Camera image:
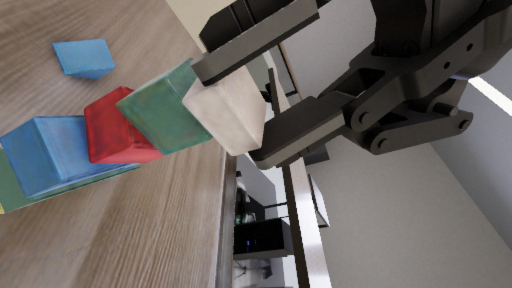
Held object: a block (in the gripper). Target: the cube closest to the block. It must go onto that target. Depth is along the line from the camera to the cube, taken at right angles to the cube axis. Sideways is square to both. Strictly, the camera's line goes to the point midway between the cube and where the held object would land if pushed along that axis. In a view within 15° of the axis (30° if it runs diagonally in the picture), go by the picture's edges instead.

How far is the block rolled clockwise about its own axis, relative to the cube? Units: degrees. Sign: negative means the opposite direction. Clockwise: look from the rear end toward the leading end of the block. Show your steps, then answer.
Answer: Across its leading end, its midline runs from (194, 78) to (237, 134)
Matched to the cube, that would run from (196, 76) to (236, 137)
So it's rolled about 8° anticlockwise
Answer: -8
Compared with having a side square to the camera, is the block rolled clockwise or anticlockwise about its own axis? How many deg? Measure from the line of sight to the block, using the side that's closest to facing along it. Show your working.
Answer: Across its leading end, its midline runs from (194, 78) to (237, 134)
Square to the camera, that would run from (203, 73) to (232, 143)
So it's rolled about 28° anticlockwise
Answer: 28° anticlockwise
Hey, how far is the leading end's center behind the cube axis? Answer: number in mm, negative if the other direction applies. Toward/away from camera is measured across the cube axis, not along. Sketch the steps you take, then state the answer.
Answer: Leading end at (218, 109), cube at (202, 96)
Gap along the axis ≈ 7.5 mm
Pushed straight on, it lands at (204, 115)
Its miss has a component of 7.1 px toward the viewer
Scale that way ≈ 1.13 px/mm
Offset = 7.1 / 1.13 = 6.3 mm
Answer: -6.3
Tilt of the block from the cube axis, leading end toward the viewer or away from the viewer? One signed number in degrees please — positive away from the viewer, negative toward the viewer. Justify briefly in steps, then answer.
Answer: Leading end at (218, 109)
10 mm back along its center line: (238, 102)
If it were straight, that would be at (239, 101)
The difference has a component of 0.9 px toward the viewer
At about 0.85 px/mm, that's 0.9 / 0.85 = 1.1 mm
Its rear end leans asin(1.1 / 10) = 6° that way, so its leading end points away from the viewer
Answer: 6
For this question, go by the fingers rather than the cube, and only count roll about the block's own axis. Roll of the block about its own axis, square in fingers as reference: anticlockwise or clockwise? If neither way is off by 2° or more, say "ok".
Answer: anticlockwise
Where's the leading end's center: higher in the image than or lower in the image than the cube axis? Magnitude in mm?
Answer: 7.9 mm lower
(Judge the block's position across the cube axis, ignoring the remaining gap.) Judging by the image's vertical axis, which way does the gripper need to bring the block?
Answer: Up
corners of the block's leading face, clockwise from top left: (205, 61), (242, 114), (231, 158), (179, 101)
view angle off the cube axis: 61°
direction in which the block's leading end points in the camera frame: [-0.88, 0.24, 0.42]
